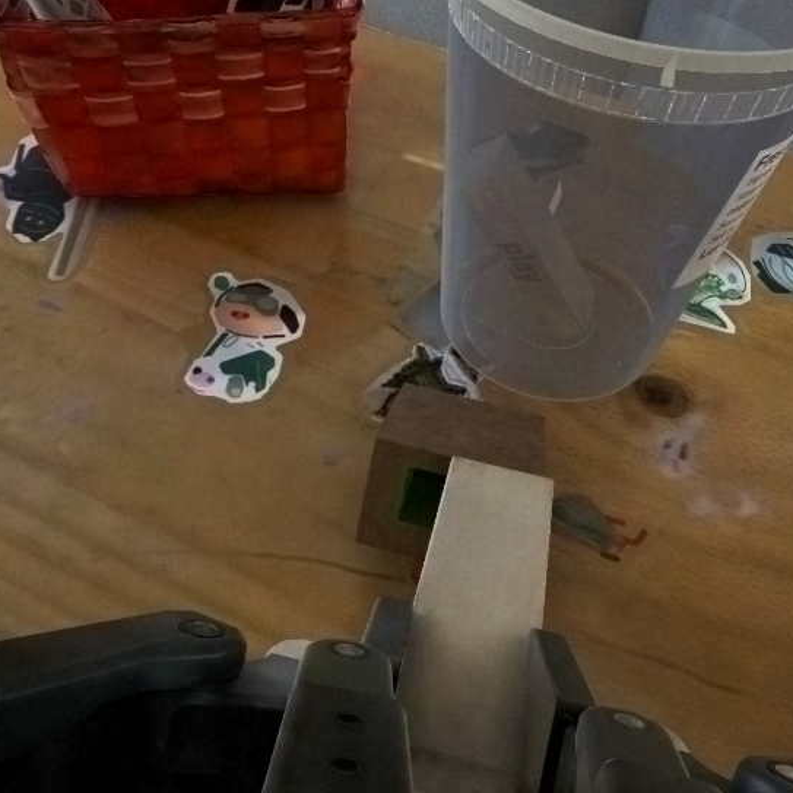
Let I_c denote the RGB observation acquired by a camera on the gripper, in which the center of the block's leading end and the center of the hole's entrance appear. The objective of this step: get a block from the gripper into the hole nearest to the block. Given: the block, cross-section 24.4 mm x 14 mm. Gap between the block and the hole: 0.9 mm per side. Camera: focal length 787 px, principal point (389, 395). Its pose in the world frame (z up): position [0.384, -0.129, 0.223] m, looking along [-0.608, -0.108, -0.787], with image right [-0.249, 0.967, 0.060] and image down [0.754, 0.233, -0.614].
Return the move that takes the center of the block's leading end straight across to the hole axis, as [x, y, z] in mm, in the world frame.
[5.2, -9.4, -8.6]

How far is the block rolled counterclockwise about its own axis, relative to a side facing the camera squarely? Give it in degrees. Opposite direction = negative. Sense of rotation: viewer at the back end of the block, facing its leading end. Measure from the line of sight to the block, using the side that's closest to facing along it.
-3.5

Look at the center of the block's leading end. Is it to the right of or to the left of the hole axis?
right

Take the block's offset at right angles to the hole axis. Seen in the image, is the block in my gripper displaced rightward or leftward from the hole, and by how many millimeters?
Rightward, 9.9 mm

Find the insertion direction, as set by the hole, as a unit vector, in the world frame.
[-0.86, 0.00, -0.52]

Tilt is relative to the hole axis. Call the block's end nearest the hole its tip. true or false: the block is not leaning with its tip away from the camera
true

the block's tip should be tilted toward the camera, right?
no

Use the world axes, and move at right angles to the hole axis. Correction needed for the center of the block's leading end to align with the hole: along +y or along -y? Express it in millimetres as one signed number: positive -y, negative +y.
+9.4

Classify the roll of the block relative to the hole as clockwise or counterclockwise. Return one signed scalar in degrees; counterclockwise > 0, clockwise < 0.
+1.3

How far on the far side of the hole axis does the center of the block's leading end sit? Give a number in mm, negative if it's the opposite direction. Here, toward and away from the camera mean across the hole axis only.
-9.5

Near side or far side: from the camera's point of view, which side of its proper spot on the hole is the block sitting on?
Near side

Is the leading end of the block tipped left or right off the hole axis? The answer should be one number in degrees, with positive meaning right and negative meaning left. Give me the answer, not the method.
+0.9
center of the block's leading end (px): (497, 488)
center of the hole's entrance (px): (452, 506)
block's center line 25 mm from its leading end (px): (484, 561)
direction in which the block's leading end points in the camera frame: [0.22, -0.53, 0.82]
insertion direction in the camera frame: [0.18, -0.33, 0.93]
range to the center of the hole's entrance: 20.1 cm
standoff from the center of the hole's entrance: 4.6 mm
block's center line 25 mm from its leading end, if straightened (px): (491, 540)
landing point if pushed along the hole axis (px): (498, 480)
